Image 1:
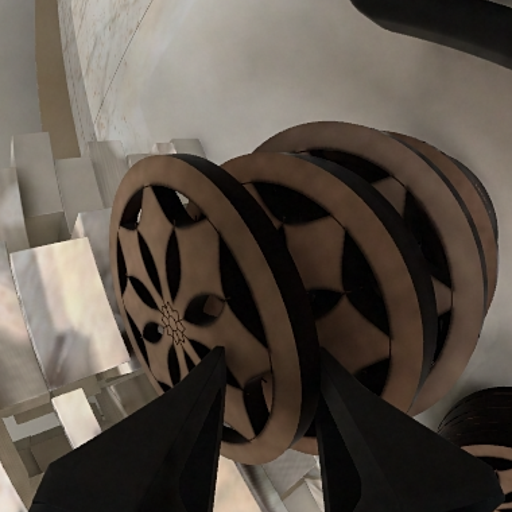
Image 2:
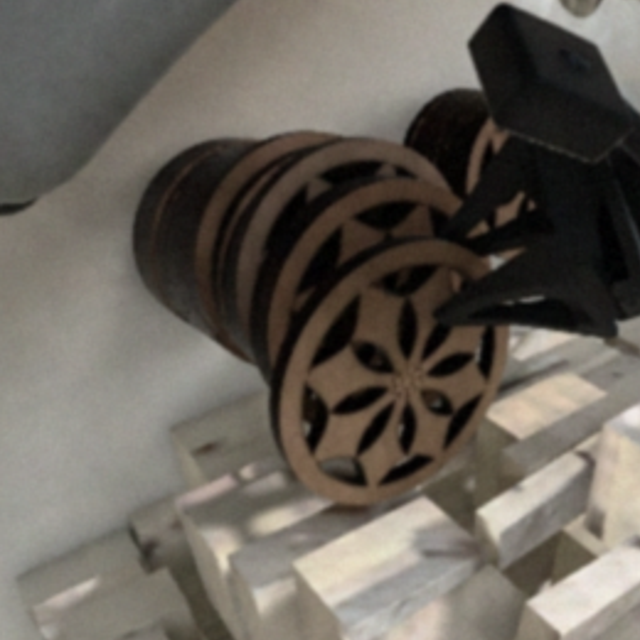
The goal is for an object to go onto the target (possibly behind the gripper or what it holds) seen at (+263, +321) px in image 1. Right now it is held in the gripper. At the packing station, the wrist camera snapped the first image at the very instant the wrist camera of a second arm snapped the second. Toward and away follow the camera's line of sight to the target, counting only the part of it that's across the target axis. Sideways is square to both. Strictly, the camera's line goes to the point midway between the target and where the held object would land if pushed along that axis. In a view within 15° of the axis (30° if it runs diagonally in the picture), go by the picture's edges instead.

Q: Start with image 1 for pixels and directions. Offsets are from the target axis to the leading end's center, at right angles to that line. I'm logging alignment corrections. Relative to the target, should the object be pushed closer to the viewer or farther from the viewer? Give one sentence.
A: It should be pushed closer to the viewer.
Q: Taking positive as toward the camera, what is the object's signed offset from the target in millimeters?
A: -20.2 mm
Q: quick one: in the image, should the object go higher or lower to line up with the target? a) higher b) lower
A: b
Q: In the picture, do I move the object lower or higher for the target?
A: Move it lower in the picture.
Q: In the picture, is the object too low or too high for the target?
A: It's too high in the picture.
